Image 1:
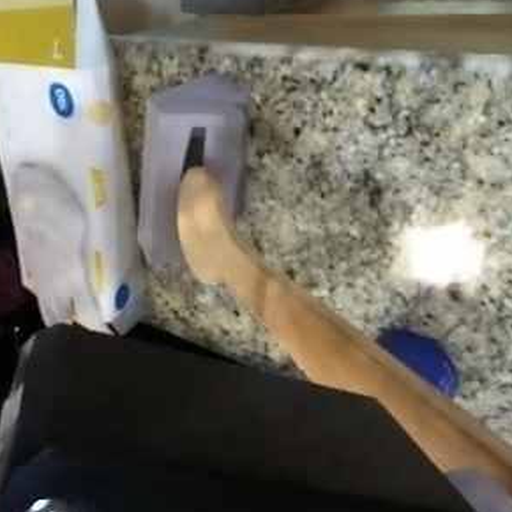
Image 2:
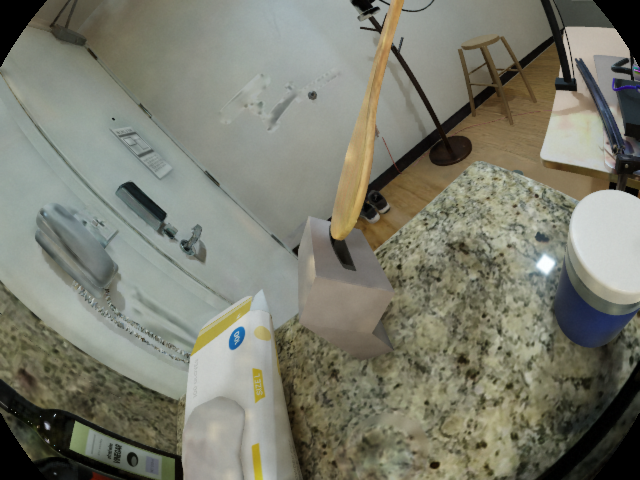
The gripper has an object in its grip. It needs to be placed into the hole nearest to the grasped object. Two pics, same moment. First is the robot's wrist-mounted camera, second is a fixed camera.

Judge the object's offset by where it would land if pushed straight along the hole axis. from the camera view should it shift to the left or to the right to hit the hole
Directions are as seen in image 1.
to the right
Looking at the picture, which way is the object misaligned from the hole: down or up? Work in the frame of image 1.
Down
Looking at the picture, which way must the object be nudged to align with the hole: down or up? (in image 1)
Up
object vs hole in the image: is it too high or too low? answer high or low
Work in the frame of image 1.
low
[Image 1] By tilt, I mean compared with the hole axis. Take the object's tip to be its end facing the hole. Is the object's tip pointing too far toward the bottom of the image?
Yes
